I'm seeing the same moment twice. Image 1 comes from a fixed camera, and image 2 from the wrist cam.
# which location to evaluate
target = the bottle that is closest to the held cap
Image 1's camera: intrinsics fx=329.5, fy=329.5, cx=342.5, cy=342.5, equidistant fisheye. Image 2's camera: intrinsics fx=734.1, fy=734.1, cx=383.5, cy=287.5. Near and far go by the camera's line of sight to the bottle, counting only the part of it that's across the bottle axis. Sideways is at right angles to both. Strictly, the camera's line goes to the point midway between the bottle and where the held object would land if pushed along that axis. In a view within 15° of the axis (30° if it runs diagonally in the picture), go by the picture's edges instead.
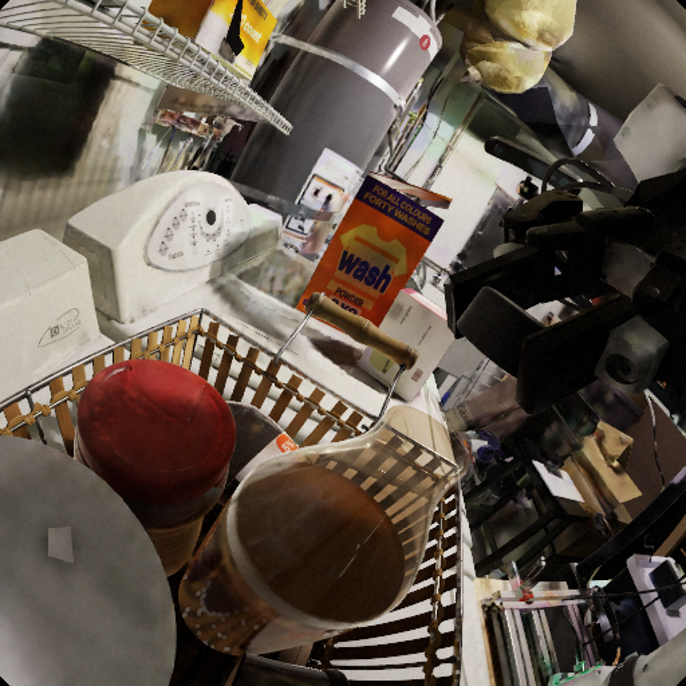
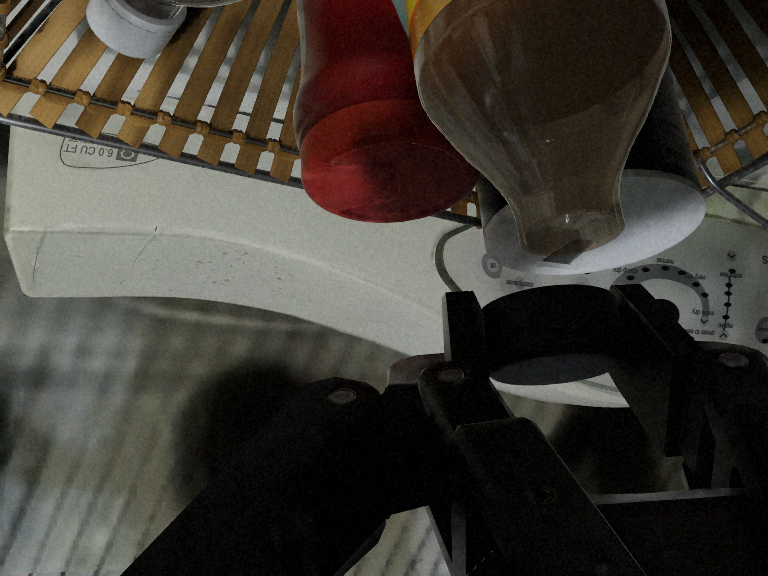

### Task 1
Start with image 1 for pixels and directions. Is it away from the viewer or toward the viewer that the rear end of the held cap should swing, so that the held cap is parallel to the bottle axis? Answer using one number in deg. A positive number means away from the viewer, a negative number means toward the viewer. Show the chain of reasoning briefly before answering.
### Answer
If it were straight, the held cap would be seen about 81° from end-on
It's seen about 80° from end-on
Its rear end leans 81 - 80 = 1° toward the viewer, so its leading end points away from the viewer
Answer: +1
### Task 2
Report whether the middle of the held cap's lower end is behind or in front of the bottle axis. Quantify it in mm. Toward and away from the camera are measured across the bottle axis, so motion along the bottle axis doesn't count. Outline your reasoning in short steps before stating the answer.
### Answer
Image 1: leading end at (498, 353), bottle at (428, 440)
Image 2: leading end at (545, 308), bottle at (571, 234)
Let g be the gap along the axis, d the offset away from image 1's camera, and s the offset to the right in image 1
s ≈ -0.3 mm
In image 1 it looks 31.6 mm out along the axis: 0.88 g + 0.47 d = 31.6
In image 2 it looks 15.0 mm out along the axis: 0.91 g - 0.39 d - 0.16 s = 15.0
Solving: g = 25.1 mm, d = 20.2 mm
Answer: Behind, 20.2 mm
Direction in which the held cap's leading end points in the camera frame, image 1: [-0.45, 0.79, 0.40]
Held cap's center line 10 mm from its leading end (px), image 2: (551, 352)
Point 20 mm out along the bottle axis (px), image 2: (583, 309)
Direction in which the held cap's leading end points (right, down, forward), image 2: [-0.05, -0.93, 0.36]
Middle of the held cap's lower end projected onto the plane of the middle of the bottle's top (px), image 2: (531, 207)
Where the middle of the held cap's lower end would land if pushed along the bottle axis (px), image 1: (447, 416)
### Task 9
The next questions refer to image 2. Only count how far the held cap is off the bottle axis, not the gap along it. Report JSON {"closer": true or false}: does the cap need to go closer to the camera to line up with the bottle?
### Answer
{"closer": false}
